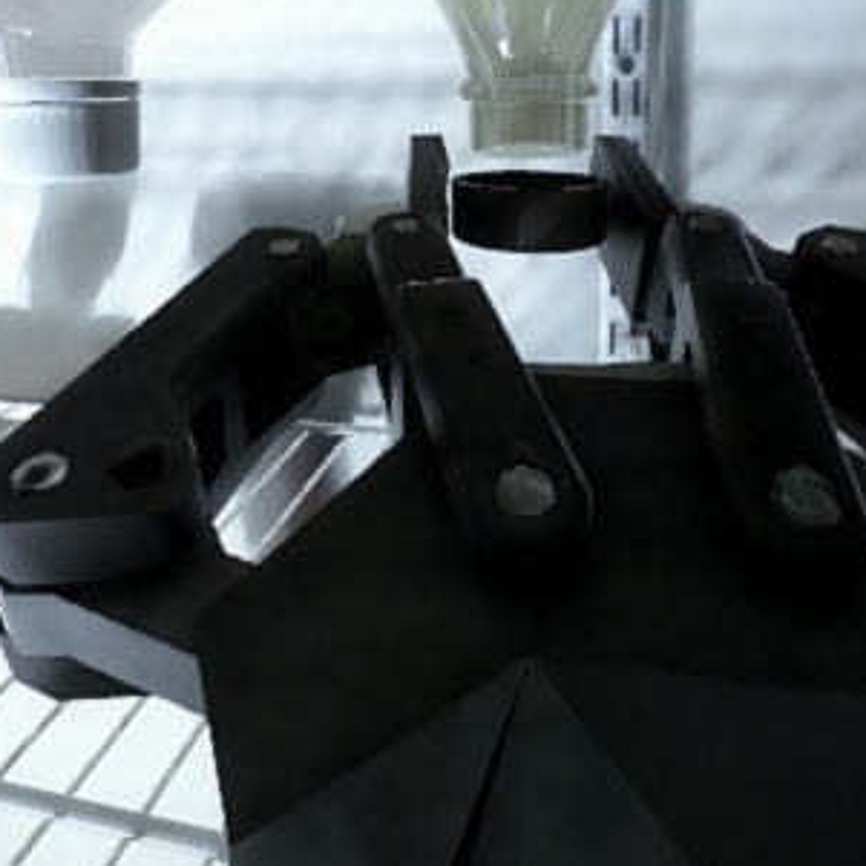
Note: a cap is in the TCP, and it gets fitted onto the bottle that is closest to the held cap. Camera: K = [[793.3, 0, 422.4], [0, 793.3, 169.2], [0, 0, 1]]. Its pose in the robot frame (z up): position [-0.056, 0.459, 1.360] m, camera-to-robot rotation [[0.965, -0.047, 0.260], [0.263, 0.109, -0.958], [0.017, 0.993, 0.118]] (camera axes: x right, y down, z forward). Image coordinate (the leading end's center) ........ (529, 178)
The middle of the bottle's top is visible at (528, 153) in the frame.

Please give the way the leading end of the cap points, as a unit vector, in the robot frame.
[0.02, 0.01, -1.00]

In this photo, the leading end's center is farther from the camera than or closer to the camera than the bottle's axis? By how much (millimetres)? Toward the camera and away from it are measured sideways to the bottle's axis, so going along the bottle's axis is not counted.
Unclear from this view: somewhere between 29.0 mm closer and 4.0 mm closer. I'd look again from closer, or from another side.

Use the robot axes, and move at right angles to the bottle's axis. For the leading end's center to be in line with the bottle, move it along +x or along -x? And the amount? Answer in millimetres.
+x, 3.3 mm

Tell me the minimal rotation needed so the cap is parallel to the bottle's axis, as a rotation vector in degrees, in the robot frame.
[0, 1, 0]

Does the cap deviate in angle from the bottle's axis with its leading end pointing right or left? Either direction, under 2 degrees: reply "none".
none

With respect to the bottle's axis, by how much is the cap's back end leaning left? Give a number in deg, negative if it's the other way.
1

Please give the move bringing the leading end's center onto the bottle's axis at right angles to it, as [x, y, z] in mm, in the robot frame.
[3.3, -8.5, 0.0]
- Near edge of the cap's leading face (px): (529, 190)
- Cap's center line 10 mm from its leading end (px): (528, 230)
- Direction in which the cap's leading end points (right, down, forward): [0.00, -0.99, -0.12]
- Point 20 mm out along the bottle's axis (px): (528, 250)

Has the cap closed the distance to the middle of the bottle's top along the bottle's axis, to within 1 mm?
No
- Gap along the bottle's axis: 4.1 mm
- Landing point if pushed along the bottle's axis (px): (529, 157)
